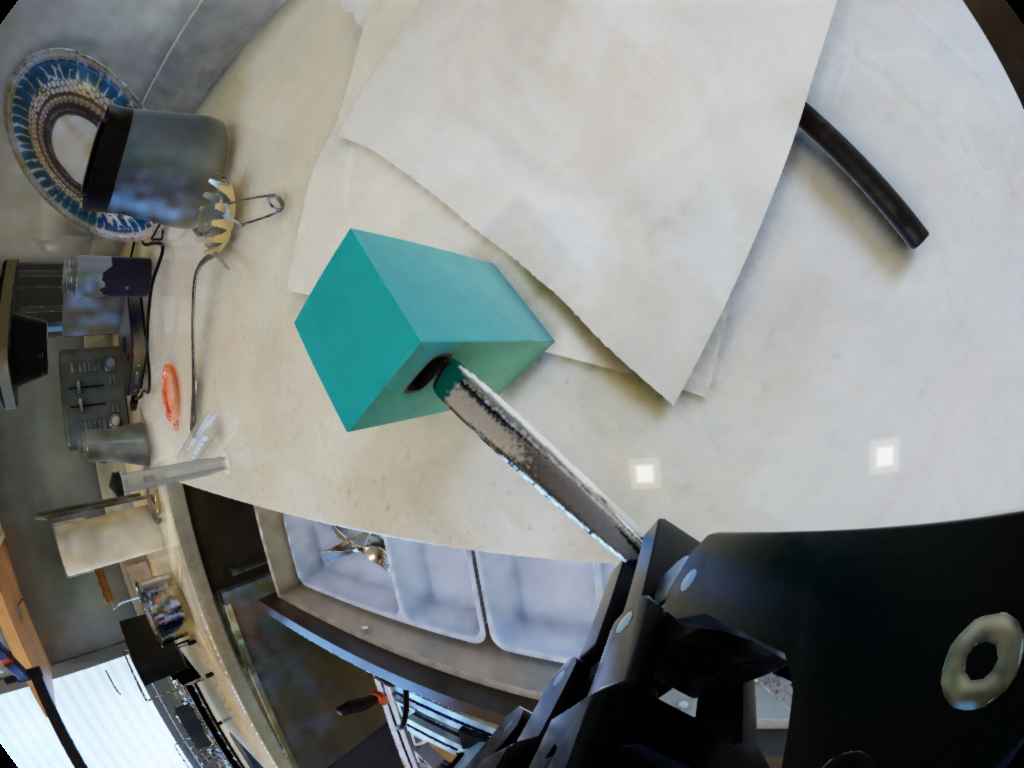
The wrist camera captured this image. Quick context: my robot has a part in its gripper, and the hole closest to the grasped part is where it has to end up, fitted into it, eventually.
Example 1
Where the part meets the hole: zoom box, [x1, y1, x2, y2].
[360, 270, 550, 460]
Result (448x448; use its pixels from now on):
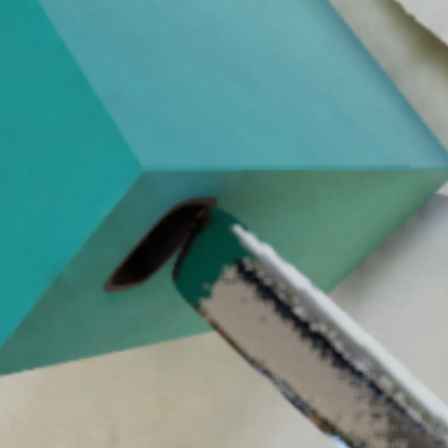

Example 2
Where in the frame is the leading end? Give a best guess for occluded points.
x=189, y=240

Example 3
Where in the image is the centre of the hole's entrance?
x=159, y=245

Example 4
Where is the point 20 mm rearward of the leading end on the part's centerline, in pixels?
x=276, y=321

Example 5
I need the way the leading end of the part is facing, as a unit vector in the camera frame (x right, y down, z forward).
[-0.67, -0.56, 0.48]

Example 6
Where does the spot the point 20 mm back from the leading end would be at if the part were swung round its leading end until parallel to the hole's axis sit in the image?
x=262, y=351

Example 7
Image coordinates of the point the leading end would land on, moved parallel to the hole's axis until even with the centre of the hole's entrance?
x=183, y=229

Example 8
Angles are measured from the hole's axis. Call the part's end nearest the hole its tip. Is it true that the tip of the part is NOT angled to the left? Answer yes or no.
no

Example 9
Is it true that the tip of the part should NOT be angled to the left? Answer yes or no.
yes

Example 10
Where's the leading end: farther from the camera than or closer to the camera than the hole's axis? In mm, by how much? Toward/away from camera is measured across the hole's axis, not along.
0 mm

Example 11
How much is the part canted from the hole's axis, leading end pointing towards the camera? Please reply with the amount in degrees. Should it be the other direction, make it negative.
-16.1

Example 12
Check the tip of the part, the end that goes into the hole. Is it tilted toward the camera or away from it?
Away from it
